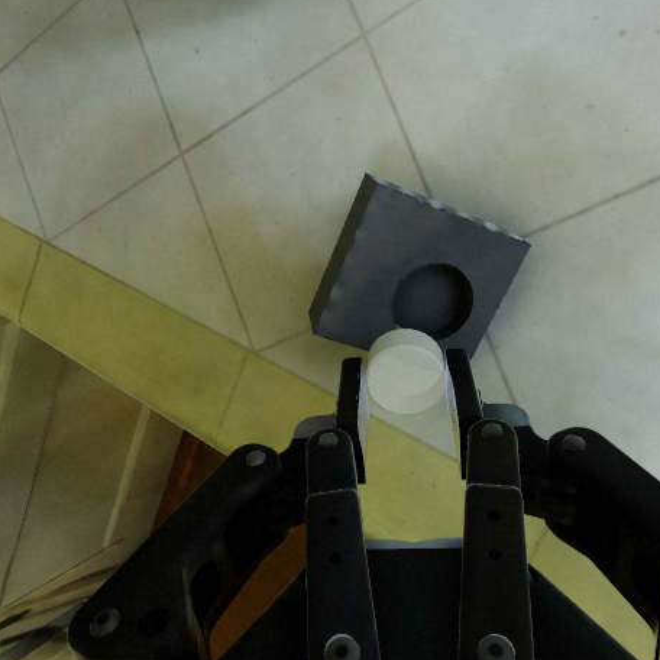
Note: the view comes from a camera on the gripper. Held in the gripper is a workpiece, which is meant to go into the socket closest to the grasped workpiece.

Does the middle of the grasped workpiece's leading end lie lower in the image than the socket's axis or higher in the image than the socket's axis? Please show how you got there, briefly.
Leading end at [405, 363], socket at [432, 303]
Gap along the axis ≈ 6.1 mm
Pushed straight in, it lands at [400, 355]
Its miss has a component of 49.9 px down in the image
Scale that way ≈ 2.55 px/mm
Offset = 49.9 / 2.55 = 19.6 mm
=> lower
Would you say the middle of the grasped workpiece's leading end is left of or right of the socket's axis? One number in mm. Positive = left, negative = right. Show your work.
Leading end at [405, 363], socket at [432, 303]
Gap along the axis ≈ 6.1 mm
Pushed straight in, it lands at [400, 355]
Its miss has a component of 28.9 px left
Scale that way ≈ 2.73 px/mm
Offset = 28.9 / 2.73 = 10.6 mm
=> 10.6
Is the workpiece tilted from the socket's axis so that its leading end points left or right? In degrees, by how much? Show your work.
Leading end at [405, 363]
10 mm back along its center line: [405, 377]
If it were straight, that would be at [412, 377]
The difference has a component of 6.8 px left
At about 2.91 px/mm, that's 6.8 / 2.91 = 2.3 mm
Its back end leans asin(2.3 / 10) = 13° that way, so its leading end points right
=> right, 13°
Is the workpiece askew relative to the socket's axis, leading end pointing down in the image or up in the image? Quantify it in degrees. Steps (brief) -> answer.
Leading end at [405, 363]
10 mm back along its center line: [405, 377]
If it were straight, that would be at [412, 377]
The difference has a component of 0.5 px down in the image
At about 2.62 px/mm, that's 0.5 / 2.62 = 0.2 mm
Its back end leans asin(0.2 / 10) = 1° that way, so its leading end points up in the image
=> up, 1°
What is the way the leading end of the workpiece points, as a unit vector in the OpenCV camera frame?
[0.09, -0.39, 0.92]
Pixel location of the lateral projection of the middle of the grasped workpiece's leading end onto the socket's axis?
[437, 310]
